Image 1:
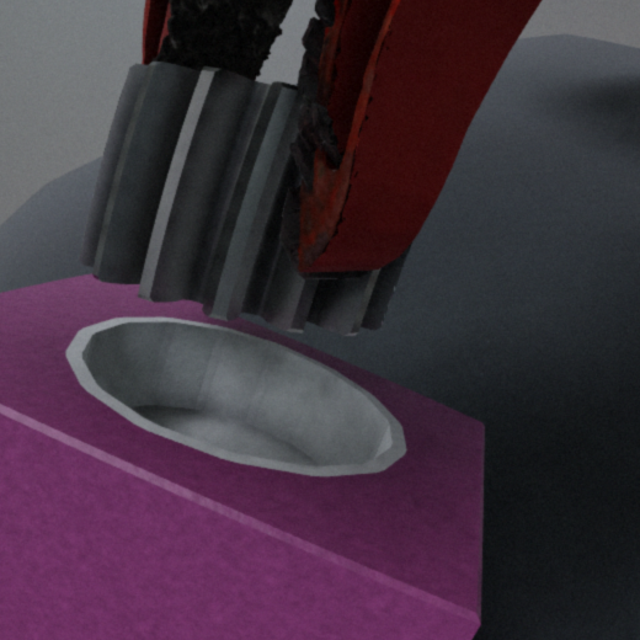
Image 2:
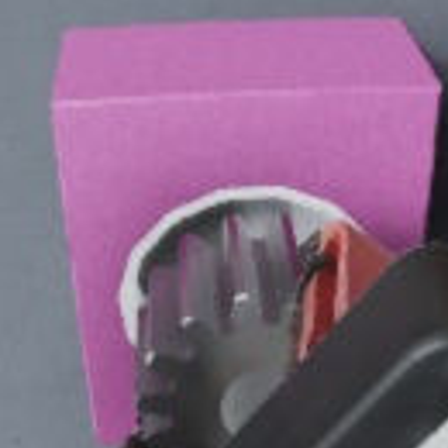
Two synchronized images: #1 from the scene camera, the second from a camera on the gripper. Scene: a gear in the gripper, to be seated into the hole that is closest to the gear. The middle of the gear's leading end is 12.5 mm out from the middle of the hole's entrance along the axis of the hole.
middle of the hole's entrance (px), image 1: [242, 381]
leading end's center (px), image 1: [233, 283]
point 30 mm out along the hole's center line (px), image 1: [322, 176]
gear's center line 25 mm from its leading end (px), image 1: [290, 105]
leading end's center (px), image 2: [258, 316]
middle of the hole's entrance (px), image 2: [252, 299]
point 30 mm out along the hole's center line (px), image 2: [269, 409]
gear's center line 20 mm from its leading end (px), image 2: [267, 386]
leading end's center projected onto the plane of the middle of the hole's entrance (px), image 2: [251, 274]
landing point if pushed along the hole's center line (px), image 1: [204, 366]
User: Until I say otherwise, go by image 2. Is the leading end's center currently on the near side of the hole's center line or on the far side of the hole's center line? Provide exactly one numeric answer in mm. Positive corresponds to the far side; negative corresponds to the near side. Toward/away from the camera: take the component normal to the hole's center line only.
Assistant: -6
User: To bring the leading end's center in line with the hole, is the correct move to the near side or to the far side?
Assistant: far side
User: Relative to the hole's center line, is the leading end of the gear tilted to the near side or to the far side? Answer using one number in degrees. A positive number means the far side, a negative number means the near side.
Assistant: 4
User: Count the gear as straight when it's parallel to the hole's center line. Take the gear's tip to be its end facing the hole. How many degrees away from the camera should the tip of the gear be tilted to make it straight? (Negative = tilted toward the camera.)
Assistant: -4°
